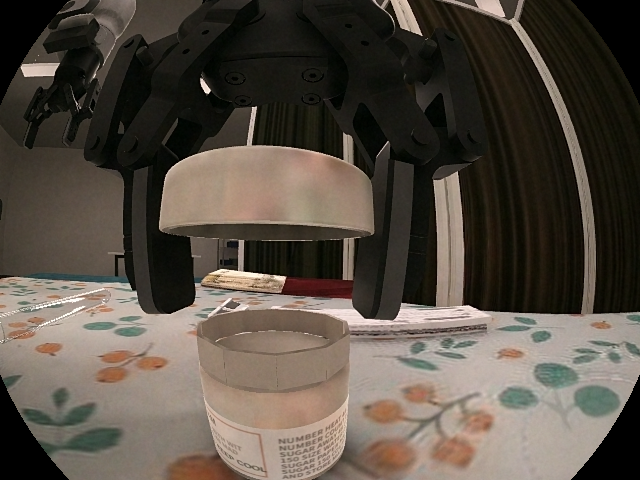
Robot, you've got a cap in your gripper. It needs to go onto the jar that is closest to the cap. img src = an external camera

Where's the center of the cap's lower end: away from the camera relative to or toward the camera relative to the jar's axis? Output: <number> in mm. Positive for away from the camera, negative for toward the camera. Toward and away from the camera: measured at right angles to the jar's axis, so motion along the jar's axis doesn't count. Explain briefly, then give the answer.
Lower end at (266, 235), jar at (272, 324)
Gap along the axis ≈ 27.2 mm
Pushed straight on, it lands at (267, 336)
Its miss has a component of 11.6 px toward the camera
Scale that way ≈ 1.02 px/mm
Offset = 11.6 / 1.02 = 11.4 mm
Answer: -11.4

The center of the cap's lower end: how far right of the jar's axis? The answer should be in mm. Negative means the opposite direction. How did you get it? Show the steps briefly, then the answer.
Lower end at (266, 235), jar at (272, 324)
Gap along the axis ≈ 27.2 mm
Pushed straight on, it lands at (267, 336)
Its miss has a component of 5.9 px left
Scale that way ≈ 3.41 px/mm
Offset = 5.9 / 3.41 = 1.7 mm
Answer: -1.7

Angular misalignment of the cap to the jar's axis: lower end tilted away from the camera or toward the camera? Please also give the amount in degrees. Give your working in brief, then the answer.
Lower end at (266, 235)
10 mm back along its center line: (267, 197)
If it were straight, that would be at (267, 198)
The difference has a component of 0.1 px toward the camera
At about 0.88 px/mm, that's 0.1 / 0.88 = 0.1 mm
Its tail end leans asin(0.1 / 10) = 1° that way, so its lower end points away from the camera
Answer: Away, 1°

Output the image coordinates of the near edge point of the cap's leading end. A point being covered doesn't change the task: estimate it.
(264, 221)

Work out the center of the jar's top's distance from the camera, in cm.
7.7 cm

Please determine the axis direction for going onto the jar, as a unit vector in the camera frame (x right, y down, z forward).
[-0.01, 1.00, -0.07]

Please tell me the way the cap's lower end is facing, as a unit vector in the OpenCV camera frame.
[0.00, 1.00, -0.06]

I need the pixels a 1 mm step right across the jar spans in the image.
3.2

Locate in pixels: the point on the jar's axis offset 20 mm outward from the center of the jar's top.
(272, 261)
